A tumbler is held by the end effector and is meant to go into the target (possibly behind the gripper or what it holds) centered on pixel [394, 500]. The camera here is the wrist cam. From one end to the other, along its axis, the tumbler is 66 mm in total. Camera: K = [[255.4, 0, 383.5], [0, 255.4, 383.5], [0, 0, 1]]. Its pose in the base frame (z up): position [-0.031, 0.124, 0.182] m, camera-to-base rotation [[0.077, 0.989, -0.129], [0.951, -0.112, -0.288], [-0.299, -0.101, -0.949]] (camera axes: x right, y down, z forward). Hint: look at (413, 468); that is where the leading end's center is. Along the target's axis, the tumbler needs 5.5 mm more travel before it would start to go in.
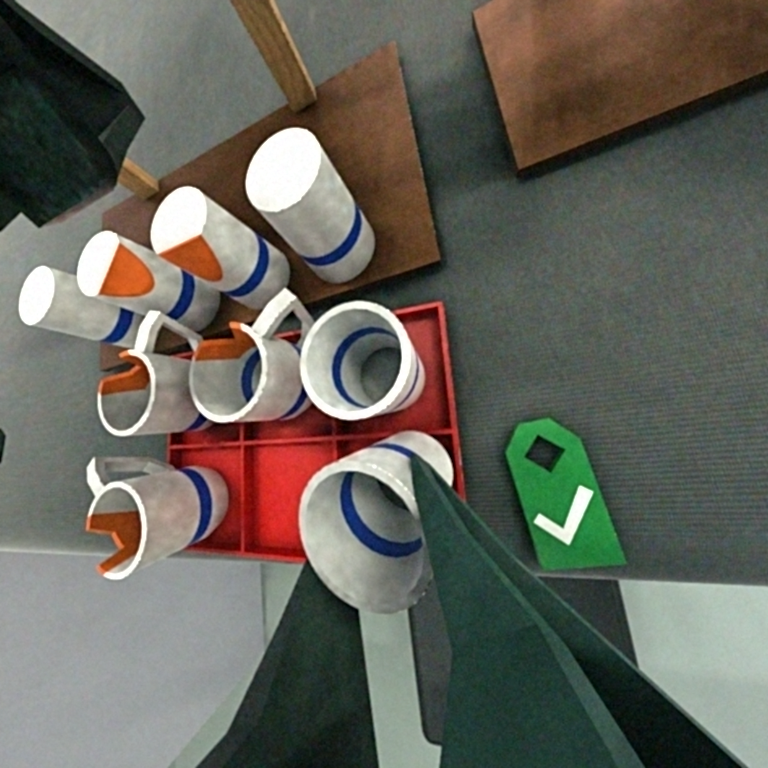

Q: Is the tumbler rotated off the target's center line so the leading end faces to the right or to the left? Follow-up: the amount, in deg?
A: 5.9 degrees right

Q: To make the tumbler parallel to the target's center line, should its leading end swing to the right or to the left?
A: left

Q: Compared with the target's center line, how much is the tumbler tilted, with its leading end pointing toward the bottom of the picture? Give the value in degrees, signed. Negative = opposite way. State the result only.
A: -8.1

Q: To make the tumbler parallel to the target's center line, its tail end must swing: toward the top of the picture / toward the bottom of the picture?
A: up
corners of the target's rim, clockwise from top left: (335, 439), (452, 433), (467, 574), (342, 561)
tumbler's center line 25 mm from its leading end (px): (399, 486)
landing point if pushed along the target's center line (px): (415, 466)

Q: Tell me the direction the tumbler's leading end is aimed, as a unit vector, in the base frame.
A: [-0.13, 0.11, -0.98]

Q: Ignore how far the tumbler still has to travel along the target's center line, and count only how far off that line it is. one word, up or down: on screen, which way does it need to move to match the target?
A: down

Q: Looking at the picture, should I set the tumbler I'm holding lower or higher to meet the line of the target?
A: lower

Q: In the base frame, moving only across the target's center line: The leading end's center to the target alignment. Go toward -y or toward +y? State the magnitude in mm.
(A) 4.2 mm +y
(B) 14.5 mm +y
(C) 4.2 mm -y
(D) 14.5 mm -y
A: D
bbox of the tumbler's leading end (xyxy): [379, 431, 452, 507]
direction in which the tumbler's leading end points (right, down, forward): [0.39, -0.04, 0.92]

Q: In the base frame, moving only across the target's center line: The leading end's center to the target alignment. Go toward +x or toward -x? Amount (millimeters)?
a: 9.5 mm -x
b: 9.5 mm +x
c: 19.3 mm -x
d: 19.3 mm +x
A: d

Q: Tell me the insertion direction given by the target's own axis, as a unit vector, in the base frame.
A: [0.00, 0.00, -1.00]
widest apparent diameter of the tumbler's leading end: 80 px
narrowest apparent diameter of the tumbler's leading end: 69 px
